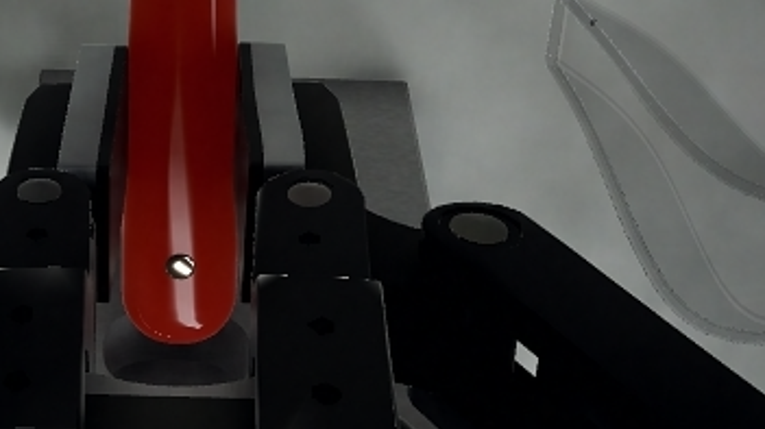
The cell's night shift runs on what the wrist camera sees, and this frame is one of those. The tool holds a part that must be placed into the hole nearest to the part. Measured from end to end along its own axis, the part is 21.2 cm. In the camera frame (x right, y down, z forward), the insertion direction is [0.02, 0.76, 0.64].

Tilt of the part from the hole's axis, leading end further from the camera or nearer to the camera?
nearer
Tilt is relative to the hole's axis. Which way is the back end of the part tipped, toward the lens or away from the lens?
Away from the lens
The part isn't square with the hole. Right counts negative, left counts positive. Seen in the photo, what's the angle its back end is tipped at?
2°
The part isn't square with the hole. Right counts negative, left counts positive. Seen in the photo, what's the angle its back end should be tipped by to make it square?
-2°
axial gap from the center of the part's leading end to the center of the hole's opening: 2.6 mm
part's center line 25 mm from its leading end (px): x=180, y=199
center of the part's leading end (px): x=177, y=337
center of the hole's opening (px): x=176, y=349
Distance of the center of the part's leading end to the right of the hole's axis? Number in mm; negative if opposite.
0.0
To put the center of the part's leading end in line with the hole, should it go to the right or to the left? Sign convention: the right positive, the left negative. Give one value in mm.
0.0
